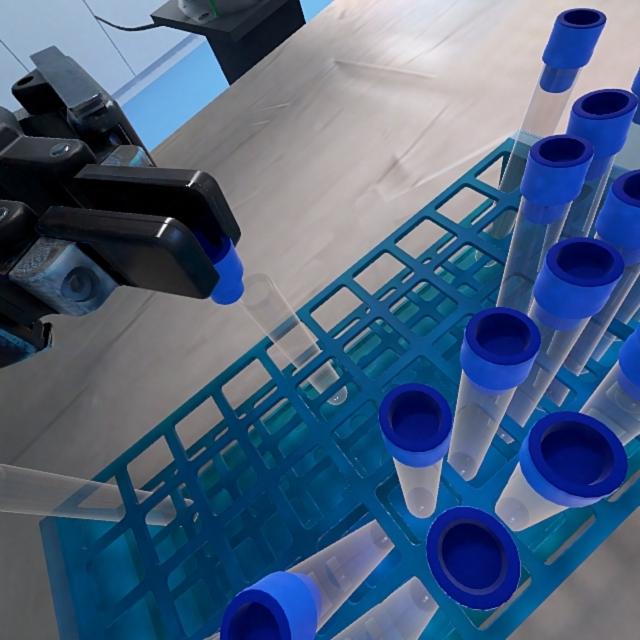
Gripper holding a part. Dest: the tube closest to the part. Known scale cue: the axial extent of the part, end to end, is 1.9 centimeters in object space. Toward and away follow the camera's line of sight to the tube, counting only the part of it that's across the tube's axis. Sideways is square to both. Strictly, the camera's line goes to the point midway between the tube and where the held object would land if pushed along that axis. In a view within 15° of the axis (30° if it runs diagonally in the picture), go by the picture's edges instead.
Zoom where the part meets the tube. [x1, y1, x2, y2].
[190, 230, 320, 360]
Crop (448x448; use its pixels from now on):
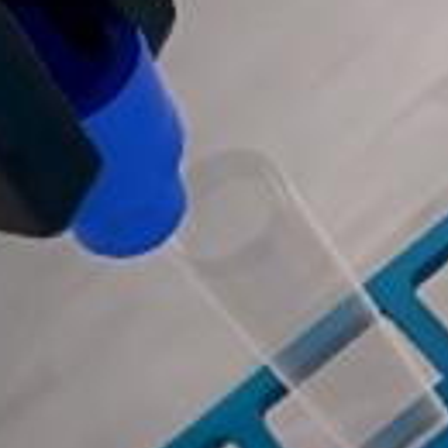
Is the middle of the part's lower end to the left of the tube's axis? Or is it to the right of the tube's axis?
Left
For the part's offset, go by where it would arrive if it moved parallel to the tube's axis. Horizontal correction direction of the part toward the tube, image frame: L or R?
R
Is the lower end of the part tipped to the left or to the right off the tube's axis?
Left
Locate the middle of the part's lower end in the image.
(131, 213)
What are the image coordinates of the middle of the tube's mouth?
(220, 208)
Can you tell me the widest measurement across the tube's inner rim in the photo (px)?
120 px
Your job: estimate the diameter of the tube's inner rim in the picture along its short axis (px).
87 px
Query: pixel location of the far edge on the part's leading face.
(102, 177)
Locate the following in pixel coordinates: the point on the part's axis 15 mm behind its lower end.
(68, 95)
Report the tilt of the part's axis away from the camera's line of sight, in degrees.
40 degrees
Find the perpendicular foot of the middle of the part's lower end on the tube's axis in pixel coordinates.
(211, 197)
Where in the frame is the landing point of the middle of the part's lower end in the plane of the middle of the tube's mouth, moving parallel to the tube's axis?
(141, 224)
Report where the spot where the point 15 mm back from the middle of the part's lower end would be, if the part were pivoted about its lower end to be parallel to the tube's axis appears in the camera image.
(30, 104)
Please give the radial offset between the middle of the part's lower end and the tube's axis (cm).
0.73 cm
